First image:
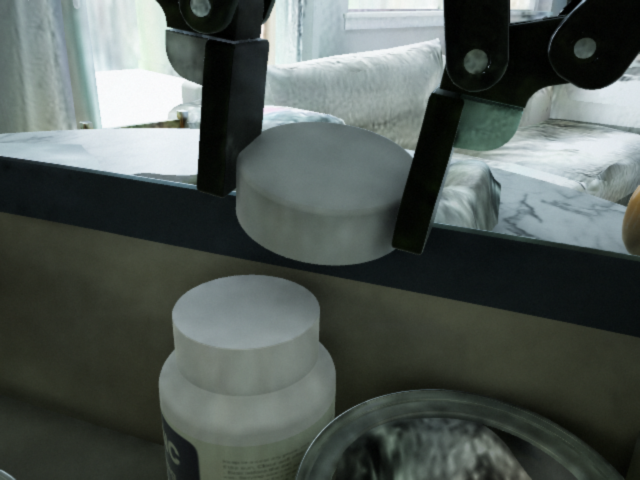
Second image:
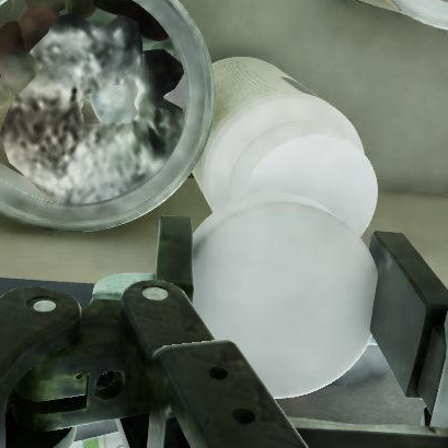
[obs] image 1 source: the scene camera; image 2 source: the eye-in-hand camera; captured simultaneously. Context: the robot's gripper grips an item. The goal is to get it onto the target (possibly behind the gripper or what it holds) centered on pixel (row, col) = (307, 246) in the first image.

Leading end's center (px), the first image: (323, 211)
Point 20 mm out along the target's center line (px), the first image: (244, 242)
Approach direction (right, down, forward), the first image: [-0.02, 0.92, 0.40]
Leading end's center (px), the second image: (270, 284)
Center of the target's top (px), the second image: (310, 202)
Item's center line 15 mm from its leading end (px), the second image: (280, 303)
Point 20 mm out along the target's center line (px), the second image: (335, 231)
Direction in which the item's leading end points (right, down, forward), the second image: [-0.04, -0.15, 0.99]
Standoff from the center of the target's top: 2.75 cm
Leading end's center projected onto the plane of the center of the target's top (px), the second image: (243, 238)
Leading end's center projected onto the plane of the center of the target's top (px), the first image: (321, 299)
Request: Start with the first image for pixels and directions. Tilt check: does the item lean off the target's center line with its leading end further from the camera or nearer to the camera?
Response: Further
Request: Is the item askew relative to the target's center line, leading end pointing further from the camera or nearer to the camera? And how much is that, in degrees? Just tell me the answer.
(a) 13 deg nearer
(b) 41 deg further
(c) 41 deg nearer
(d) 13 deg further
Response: d
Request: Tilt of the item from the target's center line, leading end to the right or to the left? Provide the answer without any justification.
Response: Left
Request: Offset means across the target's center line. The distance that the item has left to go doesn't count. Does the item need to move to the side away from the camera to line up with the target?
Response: No
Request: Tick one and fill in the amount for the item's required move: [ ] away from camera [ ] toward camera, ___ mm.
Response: Toward camera, 3.9 mm
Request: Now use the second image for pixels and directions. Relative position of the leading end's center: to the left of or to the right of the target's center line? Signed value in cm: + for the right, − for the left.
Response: -1.93
